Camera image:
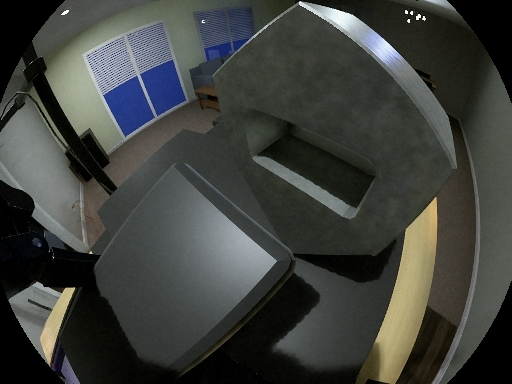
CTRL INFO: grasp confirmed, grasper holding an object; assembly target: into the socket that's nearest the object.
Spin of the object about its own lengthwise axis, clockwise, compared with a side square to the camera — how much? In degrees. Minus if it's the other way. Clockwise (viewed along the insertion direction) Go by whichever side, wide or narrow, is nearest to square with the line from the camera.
-26
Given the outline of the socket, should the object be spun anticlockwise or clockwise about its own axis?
anticlockwise
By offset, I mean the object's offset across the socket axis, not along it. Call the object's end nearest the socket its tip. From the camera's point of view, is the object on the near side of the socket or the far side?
The far side.
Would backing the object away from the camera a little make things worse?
Yes
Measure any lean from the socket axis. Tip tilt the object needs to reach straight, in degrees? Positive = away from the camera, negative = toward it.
+11°
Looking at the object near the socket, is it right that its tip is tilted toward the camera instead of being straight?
Yes
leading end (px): (238, 210)
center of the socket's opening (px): (297, 160)
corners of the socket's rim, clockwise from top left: (241, 104), (382, 166), (351, 222), (250, 159)
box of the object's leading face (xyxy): [180, 156, 299, 262]
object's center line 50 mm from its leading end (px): (164, 293)
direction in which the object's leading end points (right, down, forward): [0.65, -0.73, 0.20]
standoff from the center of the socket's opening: 32.2 mm
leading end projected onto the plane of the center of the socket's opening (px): (287, 168)
